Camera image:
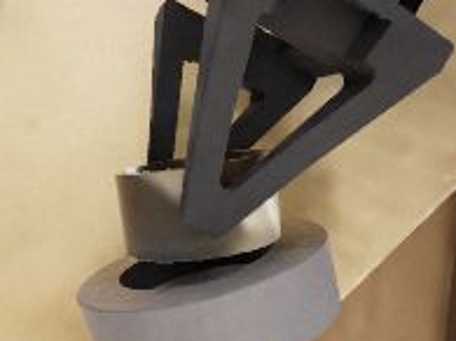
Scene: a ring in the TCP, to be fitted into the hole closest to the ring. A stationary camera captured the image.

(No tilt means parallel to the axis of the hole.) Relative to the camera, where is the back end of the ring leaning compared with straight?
Away from the camera
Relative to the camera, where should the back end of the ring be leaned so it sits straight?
Toward the camera
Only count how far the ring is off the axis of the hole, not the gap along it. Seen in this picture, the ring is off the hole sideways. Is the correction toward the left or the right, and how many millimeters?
Toward the left, 3.8 mm
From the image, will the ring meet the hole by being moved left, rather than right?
Yes
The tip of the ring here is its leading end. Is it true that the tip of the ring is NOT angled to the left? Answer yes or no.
no
